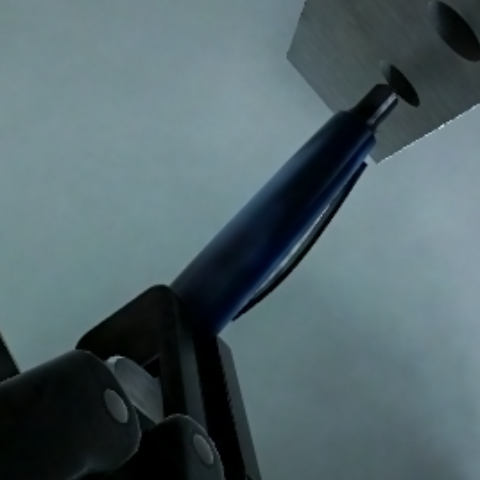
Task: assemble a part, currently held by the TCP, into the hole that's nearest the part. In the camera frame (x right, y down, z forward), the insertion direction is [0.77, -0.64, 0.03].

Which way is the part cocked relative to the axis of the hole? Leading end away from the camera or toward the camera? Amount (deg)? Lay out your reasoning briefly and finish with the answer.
If it were straight, the part would be seen about 74° from end-on
It's seen about 66° from end-on
Its tail end leans 74 - 66 = 8° toward the camera, so its leading end points away from the camera
Answer: away, 8°
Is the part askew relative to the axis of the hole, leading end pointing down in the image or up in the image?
up
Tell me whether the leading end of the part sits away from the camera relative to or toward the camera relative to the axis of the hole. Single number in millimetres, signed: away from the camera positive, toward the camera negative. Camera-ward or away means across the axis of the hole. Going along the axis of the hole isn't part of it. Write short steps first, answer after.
Leading end at [391, 89], hole at [399, 83]
Gap along the axis ≈ 3.0 mm
Pushed straight in, it lands at [403, 79]
Its miss has a component of 5.6 px toward the camera
Scale that way ≈ 1.49 px/mm
Offset = 5.6 / 1.49 = 3.8 mm
Answer: -3.8
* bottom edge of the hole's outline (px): [418, 106]
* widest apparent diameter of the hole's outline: 59 px
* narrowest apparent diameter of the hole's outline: 17 px
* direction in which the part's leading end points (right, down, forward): [0.66, -0.73, 0.18]
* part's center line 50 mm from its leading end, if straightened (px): [197, 251]
